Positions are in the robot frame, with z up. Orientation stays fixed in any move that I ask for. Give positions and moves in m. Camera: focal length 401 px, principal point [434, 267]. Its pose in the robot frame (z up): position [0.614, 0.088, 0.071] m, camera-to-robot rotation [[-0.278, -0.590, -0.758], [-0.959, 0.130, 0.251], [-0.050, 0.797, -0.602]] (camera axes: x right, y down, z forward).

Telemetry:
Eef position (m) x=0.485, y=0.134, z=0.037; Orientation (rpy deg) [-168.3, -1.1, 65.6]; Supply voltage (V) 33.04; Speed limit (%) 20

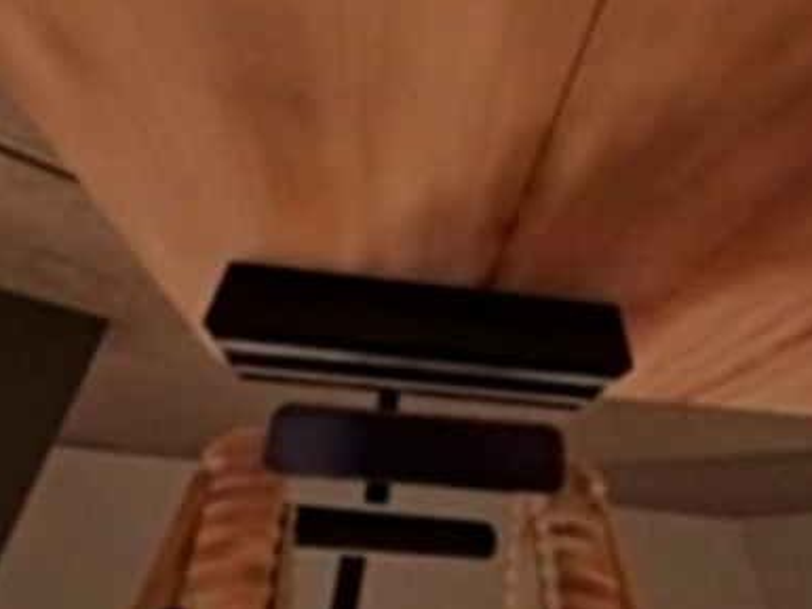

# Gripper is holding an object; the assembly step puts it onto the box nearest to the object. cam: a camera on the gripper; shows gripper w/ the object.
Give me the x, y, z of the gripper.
x=0.485, y=0.134, z=0.037
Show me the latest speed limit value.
20%
